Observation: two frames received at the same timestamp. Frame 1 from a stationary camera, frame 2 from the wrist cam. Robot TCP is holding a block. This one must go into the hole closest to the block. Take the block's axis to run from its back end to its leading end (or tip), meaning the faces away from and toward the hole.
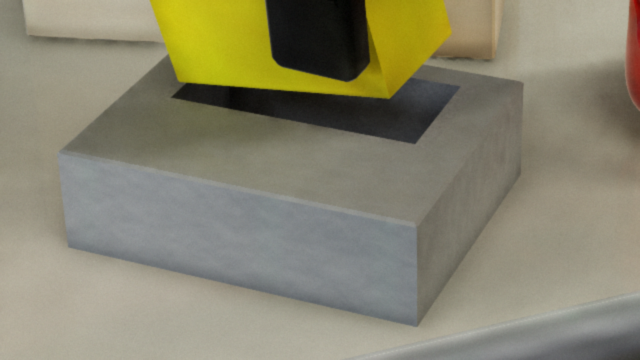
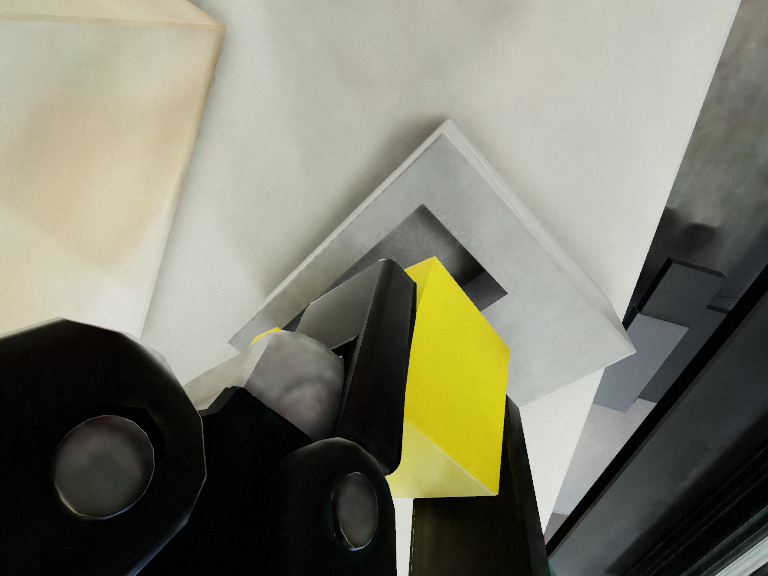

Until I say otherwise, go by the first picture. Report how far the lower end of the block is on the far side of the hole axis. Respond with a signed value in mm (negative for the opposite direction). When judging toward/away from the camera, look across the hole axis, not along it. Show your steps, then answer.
The first picture: leading end at (313, 59), hole at (315, 92)
The second picture: leading end at (367, 340), hole at (375, 319)
Let g be the gap along the axis, d the offset away from the first picture's camera, and s the offset to the right in the first picture
s ≈ -0.4 mm
In the first picture it looks 7.6 mm out along the axis: 0.88 g + 0.47 d = 7.6
In the second picture it looks 0.1 mm across the axis (right is positive): -1.0 d + 0.02 s = 0.1
Solving: g = 8.7 mm, d = -0.1 mm
Answer: -0.1

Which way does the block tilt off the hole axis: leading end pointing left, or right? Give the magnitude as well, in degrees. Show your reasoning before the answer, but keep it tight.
Leading end at (313, 59)
10 mm back along its center line: (301, 22)
If it were straight, that would be at (311, 20)
The difference has a component of 10.2 px left
At about 4.34 px/mm, that's 10.2 / 4.34 = 2.4 mm
Its back end leans asin(2.4 / 10) = 14° that way, so its leading end points right
Answer: 14° right

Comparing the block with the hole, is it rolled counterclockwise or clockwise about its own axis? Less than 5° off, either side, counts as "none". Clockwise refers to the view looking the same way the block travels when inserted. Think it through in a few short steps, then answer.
Across its leading end, its midline runs from (212, 52) to (422, 66)
Matched to the hole, that would run from (202, 63) to (431, 55)
So it's rolled about 9° clockwise
Answer: clockwise

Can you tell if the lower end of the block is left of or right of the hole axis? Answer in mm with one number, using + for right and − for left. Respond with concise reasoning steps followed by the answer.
Leading end at (313, 59), hole at (315, 92)
Gap along the axis ≈ 8.6 mm
Pushed straight in, it lands at (314, 92)
Its miss has a component of 1.7 px left
Scale that way ≈ 4.25 px/mm
Offset = 1.7 / 4.25 = 0.4 mm
Answer: -0.4
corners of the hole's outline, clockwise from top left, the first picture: (170, 97), (226, 45), (461, 86), (415, 144)
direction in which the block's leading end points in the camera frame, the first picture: [0.26, 0.83, 0.49]
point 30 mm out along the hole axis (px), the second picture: (342, 402)
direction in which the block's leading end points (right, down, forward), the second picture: [0.27, -0.66, 0.70]
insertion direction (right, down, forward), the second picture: [0.20, -0.49, 0.85]
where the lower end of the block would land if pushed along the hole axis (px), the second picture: (375, 321)

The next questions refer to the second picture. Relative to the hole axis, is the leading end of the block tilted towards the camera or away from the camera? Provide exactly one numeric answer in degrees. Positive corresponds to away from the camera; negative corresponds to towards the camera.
-14

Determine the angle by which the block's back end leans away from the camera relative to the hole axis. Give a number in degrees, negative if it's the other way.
14
